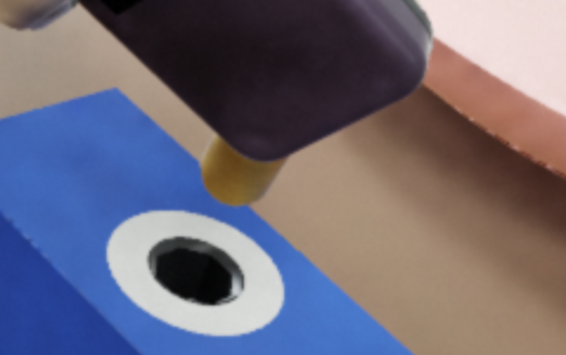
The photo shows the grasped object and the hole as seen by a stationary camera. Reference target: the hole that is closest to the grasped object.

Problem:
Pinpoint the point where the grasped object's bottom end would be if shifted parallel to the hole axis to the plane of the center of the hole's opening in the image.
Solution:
(196, 268)
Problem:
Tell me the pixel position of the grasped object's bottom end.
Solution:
(228, 184)
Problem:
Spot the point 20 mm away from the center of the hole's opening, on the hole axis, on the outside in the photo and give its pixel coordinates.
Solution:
(250, 131)
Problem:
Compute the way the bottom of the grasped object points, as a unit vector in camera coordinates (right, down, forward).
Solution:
[-0.33, 0.54, 0.77]
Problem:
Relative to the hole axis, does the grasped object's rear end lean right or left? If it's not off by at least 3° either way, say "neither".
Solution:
right
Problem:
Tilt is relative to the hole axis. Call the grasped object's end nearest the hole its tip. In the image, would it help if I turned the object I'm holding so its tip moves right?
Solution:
Yes
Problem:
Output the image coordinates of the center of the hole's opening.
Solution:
(196, 270)
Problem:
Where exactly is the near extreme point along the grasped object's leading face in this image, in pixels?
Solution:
(218, 207)
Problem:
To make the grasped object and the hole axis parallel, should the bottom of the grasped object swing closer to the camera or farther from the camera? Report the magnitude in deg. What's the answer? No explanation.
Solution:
closer, 11°
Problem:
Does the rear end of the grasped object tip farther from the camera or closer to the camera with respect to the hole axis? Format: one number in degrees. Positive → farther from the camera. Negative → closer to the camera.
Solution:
-11
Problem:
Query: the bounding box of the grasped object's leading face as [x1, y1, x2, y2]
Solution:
[195, 157, 259, 212]
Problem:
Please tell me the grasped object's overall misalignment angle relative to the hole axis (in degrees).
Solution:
13°
